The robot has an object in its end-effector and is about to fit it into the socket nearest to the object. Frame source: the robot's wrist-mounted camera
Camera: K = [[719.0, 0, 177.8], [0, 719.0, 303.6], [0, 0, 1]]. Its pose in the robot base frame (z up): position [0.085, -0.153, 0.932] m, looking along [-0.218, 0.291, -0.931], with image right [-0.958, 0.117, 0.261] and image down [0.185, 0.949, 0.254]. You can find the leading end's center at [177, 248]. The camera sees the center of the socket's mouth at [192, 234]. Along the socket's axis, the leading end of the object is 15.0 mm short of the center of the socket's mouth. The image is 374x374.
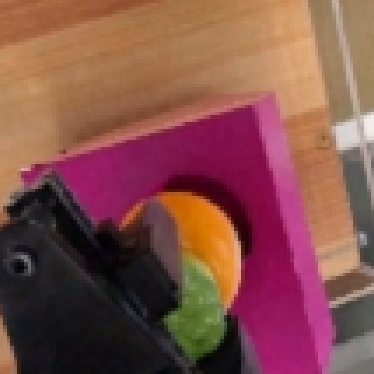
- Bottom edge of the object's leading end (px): [178, 302]
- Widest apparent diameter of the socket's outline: 123 px
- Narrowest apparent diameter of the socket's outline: 112 px
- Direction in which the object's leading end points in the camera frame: [0.05, -0.50, 0.86]
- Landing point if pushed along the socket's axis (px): [190, 235]
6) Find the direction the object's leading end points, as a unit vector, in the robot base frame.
[-0.33, -0.22, -0.92]
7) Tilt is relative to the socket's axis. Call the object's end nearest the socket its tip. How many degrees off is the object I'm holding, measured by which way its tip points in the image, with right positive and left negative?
-13°
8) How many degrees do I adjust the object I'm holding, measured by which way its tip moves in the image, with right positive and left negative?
13°
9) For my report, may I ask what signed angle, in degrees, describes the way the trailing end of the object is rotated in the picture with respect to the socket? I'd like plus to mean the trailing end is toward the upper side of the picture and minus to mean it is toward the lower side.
-8°
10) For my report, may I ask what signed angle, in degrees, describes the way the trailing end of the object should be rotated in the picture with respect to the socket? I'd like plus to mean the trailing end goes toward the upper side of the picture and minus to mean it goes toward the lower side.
+8°
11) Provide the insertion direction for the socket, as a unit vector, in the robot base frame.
[-0.53, -0.05, -0.85]
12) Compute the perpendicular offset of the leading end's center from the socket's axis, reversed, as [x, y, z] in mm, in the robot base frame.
[-0.5, -0.1, 0.3]
